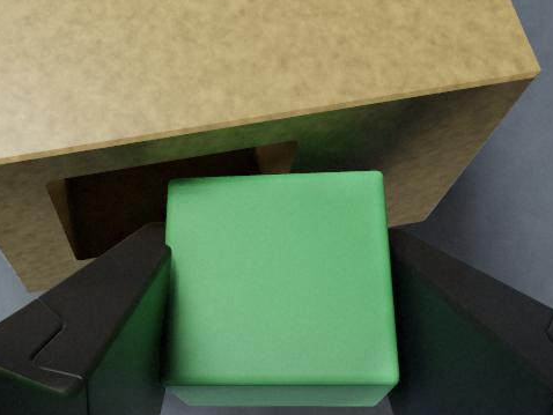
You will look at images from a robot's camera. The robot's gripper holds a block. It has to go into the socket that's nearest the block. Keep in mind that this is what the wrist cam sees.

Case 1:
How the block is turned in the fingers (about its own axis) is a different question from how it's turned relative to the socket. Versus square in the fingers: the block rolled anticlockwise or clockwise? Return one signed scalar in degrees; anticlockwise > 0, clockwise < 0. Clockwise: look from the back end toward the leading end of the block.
6

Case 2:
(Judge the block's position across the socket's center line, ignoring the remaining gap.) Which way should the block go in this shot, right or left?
It should go left.

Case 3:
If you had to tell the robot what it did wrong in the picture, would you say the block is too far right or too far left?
I'd say it's too far right.

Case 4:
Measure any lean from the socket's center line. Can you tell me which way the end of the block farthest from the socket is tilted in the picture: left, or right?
Left

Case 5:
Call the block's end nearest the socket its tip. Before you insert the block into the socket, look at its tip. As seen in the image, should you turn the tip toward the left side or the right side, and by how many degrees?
The left side, 13 degrees

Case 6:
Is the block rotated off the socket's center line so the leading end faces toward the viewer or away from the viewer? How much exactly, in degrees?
Toward, 1°

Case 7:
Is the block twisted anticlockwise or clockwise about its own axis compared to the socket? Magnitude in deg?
Anticlockwise, 8°
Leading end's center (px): x=277, y=199
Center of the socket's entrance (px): x=175, y=207
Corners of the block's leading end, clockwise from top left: x=170, y=167, x=382, y=161, x=365, y=225, x=194, y=229
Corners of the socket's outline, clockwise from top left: x=43, y=181, x=299, y=139, x=274, y=225, x=76, y=261
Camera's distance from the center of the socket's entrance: 11.3 cm
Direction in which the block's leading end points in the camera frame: [0.01, -0.94, 0.34]
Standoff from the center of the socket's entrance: 2.4 mm
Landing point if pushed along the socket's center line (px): x=273, y=185
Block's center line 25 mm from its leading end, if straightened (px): x=319, y=360
